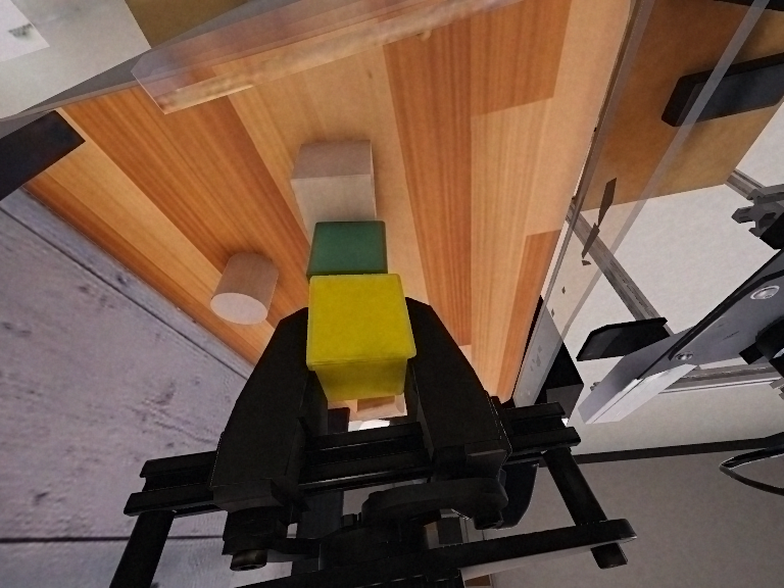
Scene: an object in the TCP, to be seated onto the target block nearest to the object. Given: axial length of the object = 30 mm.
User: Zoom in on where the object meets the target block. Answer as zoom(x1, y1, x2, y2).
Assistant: zoom(230, 200, 450, 420)
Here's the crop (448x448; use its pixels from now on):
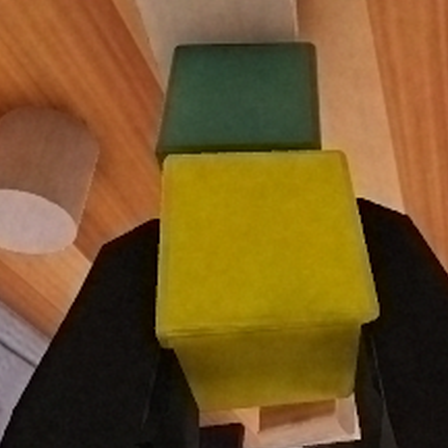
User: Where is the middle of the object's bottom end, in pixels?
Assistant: (256, 204)
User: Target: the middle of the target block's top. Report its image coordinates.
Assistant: (245, 204)
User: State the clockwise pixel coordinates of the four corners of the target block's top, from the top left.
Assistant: (151, 153), (322, 148), (322, 246), (182, 251)
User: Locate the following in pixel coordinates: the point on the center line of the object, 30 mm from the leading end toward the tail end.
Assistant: (269, 368)
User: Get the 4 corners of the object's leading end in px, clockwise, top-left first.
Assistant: (162, 151), (346, 145), (329, 245), (178, 254)
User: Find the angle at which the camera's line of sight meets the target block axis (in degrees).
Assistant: 52 deg
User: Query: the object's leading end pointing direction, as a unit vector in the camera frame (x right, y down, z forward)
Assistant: [-0.14, -0.76, 0.63]
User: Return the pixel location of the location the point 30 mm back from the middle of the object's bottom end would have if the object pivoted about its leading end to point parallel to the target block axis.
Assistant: (249, 370)
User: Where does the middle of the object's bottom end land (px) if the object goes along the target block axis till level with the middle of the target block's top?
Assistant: (256, 190)
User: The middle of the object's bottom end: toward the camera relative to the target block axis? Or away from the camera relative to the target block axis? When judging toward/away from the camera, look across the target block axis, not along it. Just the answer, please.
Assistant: toward
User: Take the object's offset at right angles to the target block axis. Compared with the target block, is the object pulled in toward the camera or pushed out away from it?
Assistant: Pulled in
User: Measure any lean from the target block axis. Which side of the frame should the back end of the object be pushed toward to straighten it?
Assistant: Left
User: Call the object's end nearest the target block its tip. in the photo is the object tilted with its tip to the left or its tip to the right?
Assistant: left
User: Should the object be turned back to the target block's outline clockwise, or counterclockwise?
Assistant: counterclockwise
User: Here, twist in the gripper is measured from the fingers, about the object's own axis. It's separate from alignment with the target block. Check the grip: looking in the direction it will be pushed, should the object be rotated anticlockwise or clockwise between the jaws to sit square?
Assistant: It should be rotated anticlockwise between the jaws.
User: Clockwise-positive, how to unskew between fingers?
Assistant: -5°
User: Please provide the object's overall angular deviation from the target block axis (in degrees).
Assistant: 5 deg
